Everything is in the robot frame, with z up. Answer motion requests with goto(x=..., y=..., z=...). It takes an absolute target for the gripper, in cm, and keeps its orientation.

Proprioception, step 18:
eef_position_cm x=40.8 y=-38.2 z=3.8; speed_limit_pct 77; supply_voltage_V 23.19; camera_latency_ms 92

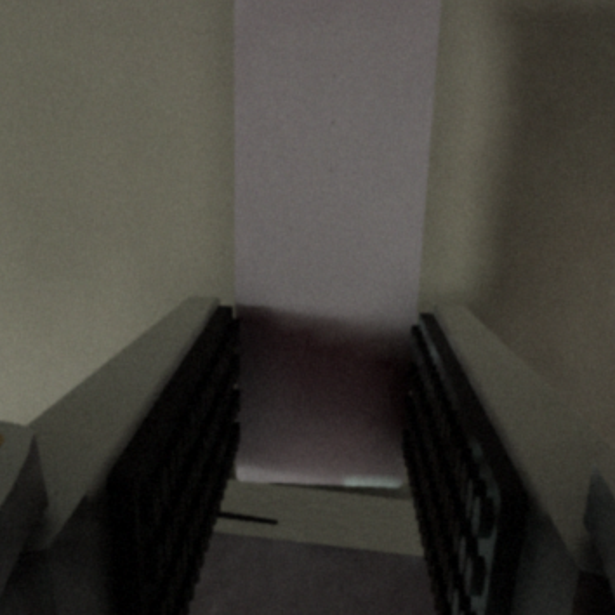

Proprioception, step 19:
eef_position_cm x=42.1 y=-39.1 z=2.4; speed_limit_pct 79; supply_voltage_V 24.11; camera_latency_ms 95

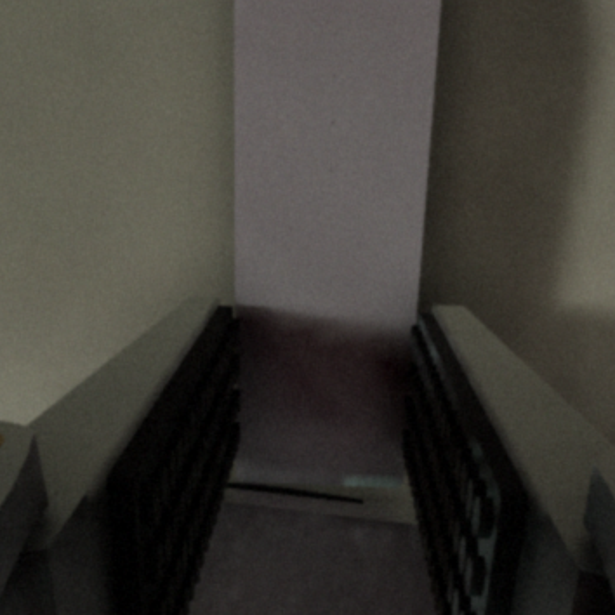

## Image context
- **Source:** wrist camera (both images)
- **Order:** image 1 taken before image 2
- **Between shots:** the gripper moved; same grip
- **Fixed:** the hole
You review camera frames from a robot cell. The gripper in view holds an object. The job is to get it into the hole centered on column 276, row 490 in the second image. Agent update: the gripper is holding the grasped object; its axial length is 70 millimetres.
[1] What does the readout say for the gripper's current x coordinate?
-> 42.1 cm

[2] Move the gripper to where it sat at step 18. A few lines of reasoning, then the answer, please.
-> Now at x=42.1 y=-39.1 z=2.4
Move by x=-1.3 y=0.9 z=1.4
x: 42.1 - 1.3 = 40.8
y: -39.1 + 0.9 = -38.2
z: 2.4 + 1.4 = 3.8
Answer: goto(x=40.8, y=-38.2, z=3.8)
